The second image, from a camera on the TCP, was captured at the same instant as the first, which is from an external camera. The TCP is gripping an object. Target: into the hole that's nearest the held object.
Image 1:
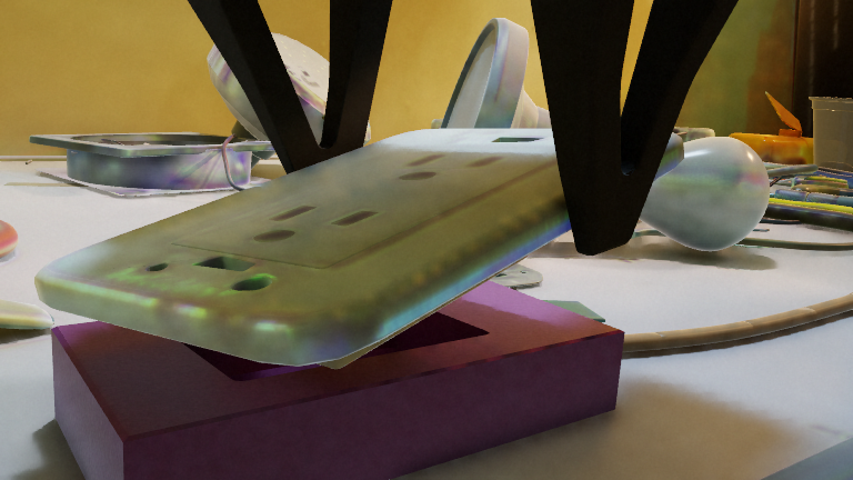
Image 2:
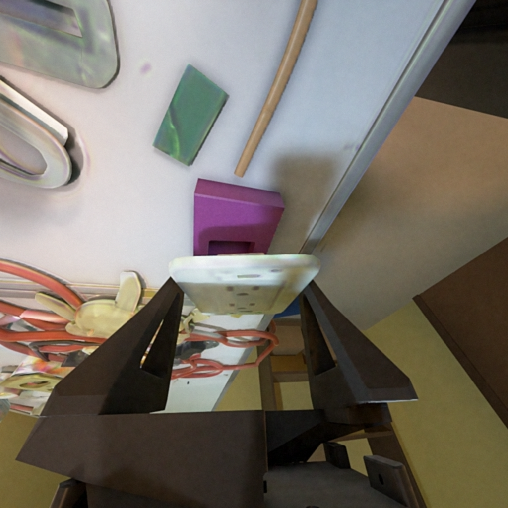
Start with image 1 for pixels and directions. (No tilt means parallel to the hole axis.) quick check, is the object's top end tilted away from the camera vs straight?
no

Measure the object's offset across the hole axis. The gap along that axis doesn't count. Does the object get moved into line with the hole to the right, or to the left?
left

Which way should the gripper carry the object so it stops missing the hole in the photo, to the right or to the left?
It should carry it to the left.

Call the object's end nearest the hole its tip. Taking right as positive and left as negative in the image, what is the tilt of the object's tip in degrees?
13°

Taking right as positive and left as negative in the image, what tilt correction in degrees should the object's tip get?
-13°

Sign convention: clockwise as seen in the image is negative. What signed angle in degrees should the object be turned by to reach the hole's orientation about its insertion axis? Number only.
-11

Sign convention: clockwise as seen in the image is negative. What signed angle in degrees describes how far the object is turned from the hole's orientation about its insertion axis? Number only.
11

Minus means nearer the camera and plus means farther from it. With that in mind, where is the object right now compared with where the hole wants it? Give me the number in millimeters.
-5 mm

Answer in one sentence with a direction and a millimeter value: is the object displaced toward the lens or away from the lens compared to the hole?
It is displaced 5 mm toward the lens.
